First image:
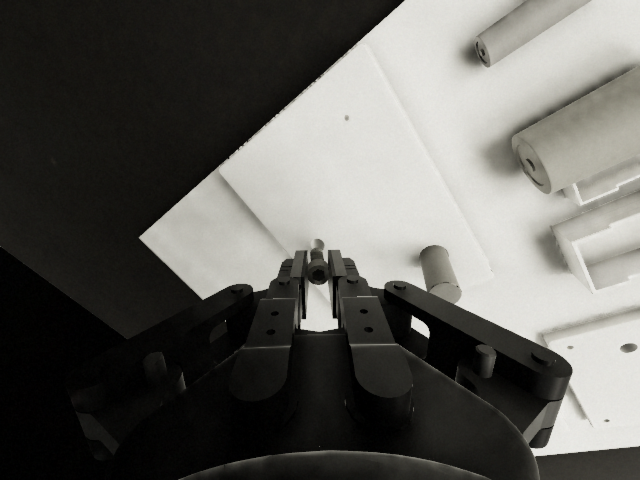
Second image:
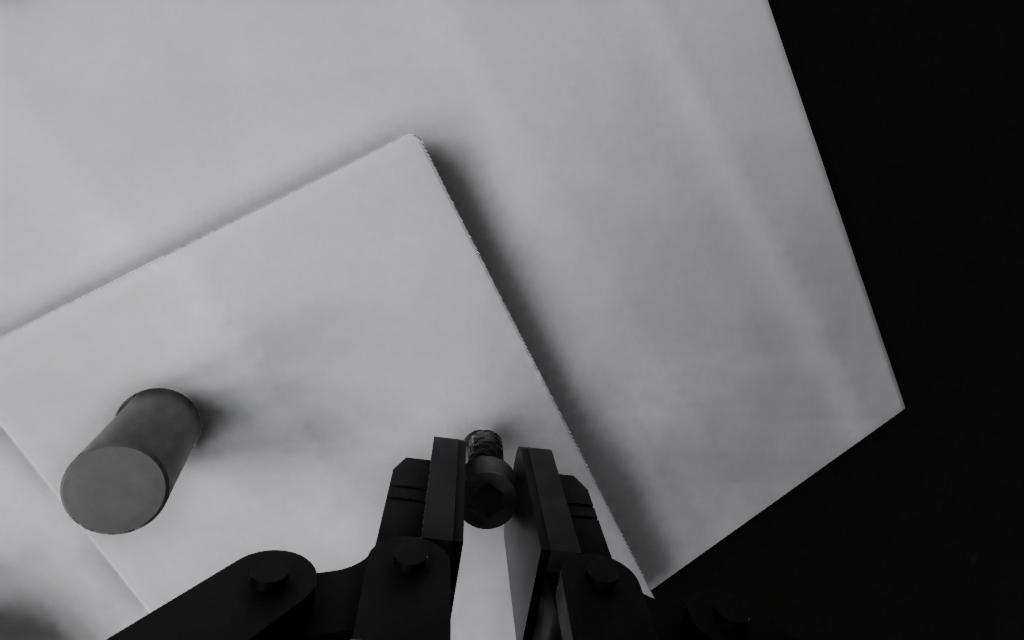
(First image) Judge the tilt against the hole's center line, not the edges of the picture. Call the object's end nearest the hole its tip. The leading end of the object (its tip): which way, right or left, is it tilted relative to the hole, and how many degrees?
Left, 11°

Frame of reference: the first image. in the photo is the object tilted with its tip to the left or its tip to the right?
left

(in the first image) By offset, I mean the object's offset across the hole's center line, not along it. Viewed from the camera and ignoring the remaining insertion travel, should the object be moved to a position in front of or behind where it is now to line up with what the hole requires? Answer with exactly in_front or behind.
in_front

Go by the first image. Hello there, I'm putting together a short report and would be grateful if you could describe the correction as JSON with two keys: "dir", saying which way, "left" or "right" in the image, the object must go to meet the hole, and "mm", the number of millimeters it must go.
{"dir": "left", "mm": 1.4}

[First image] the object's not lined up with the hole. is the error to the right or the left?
to the right

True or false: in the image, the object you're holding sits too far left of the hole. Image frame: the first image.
False

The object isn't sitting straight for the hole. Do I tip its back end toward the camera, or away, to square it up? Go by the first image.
Away

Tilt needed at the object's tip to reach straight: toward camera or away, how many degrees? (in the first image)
Toward, 11°

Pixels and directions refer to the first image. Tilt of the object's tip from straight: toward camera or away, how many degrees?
Away, 11°
